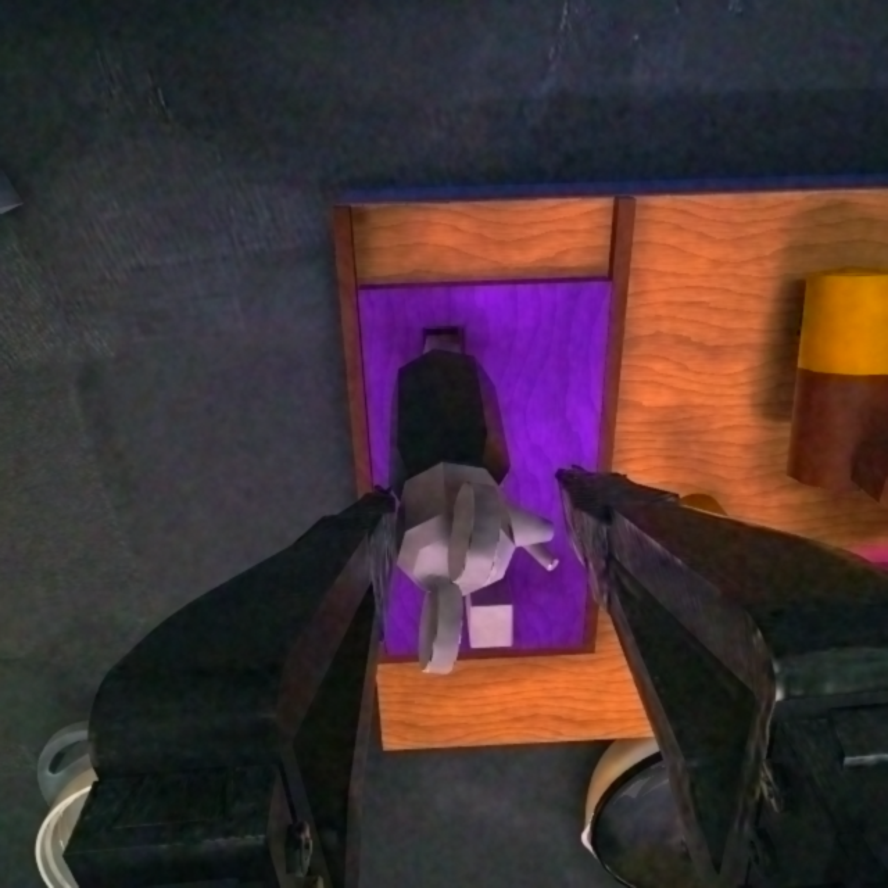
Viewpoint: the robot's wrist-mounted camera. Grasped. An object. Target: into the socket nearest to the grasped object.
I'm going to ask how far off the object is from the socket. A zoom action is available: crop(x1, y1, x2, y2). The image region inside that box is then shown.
crop(370, 300, 520, 450)
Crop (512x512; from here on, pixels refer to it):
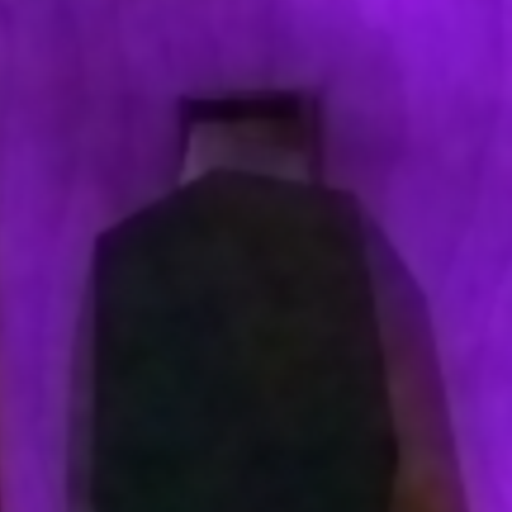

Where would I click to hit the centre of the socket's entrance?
(253, 162)

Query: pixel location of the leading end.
(234, 171)

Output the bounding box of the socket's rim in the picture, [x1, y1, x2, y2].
[184, 94, 321, 229]

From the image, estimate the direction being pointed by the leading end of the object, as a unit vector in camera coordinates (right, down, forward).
[-0.04, -0.60, 0.80]

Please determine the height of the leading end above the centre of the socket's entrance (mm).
1.6

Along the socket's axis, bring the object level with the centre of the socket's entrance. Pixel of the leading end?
(234, 165)

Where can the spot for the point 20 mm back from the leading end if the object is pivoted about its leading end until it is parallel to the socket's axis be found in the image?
(243, 249)

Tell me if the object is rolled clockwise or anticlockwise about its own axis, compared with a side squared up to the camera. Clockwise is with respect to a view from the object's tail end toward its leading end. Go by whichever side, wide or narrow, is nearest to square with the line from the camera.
Clockwise

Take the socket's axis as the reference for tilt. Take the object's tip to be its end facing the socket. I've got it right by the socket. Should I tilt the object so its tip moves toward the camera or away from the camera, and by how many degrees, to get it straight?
Tip away from the camera, 11.1°

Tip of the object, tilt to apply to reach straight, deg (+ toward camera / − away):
-11.1°

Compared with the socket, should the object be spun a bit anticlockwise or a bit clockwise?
anticlockwise

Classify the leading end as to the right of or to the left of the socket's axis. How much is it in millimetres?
1.7 mm left

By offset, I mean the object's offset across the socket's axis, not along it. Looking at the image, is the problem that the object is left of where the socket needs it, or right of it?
It's left of it.
